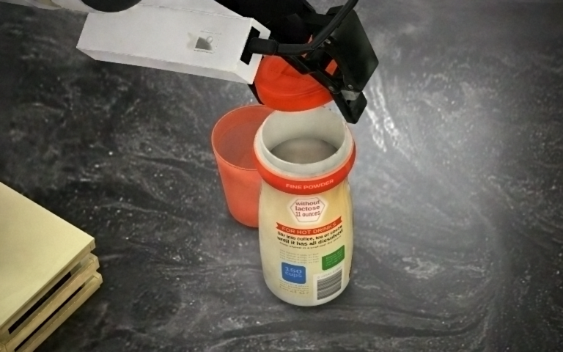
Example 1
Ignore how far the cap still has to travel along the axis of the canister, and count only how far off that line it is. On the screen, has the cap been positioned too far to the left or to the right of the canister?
It has been positioned too far to the right.
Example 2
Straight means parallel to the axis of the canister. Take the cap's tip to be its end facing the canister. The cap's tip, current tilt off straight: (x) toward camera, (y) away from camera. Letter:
x
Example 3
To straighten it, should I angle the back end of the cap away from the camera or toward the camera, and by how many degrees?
Toward the camera, 9 degrees
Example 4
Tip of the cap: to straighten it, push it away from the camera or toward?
Away
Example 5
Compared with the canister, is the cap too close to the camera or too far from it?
Too far
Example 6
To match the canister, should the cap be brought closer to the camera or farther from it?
Closer
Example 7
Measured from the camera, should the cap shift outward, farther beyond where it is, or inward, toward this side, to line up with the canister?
Inward
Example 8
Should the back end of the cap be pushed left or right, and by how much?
Right, 13°
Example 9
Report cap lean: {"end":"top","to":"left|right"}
{"end":"top","to":"left"}
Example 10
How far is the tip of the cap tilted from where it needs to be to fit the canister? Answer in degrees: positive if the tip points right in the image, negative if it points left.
+13°
